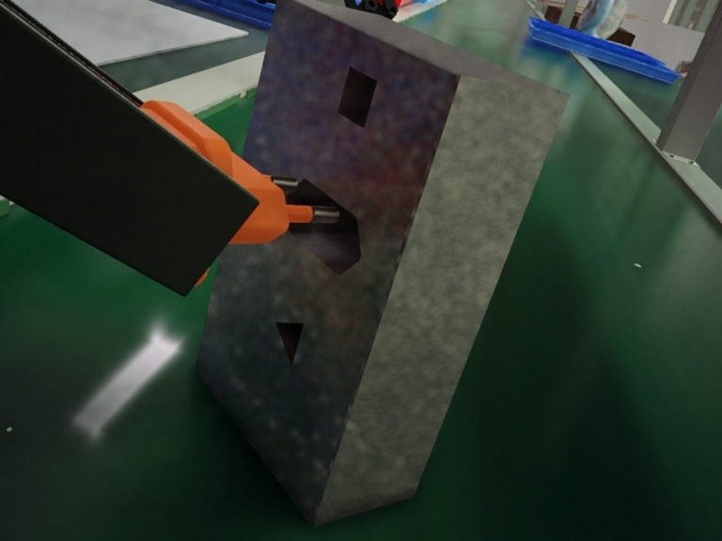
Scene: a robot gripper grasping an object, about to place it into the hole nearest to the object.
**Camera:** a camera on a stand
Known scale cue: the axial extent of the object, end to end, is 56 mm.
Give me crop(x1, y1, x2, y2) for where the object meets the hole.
crop(210, 110, 430, 330)
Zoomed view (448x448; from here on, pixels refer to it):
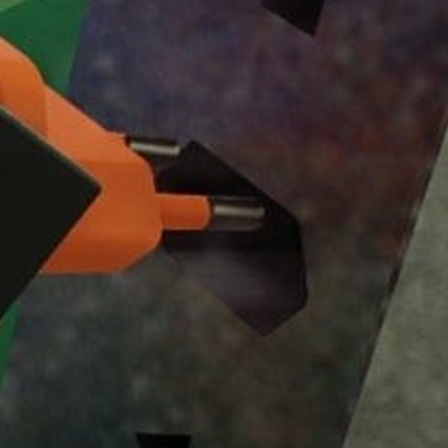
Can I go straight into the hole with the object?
Not yet. Tilt the object's rear end 5° away from the viewer, pivoting on its leading end. Move the object 7 mm toward the bottom of the picture and 1 mm toward the viewer. Then slide it straight in.
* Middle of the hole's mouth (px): (227, 236)
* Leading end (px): (214, 182)
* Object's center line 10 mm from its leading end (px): (149, 179)
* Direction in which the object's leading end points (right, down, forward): [0.72, -0.03, 0.69]
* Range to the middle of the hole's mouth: 18.9 cm
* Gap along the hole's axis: 1 mm
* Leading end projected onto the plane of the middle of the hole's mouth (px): (223, 182)
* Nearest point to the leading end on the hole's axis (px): (218, 236)
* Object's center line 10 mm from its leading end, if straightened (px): (145, 180)
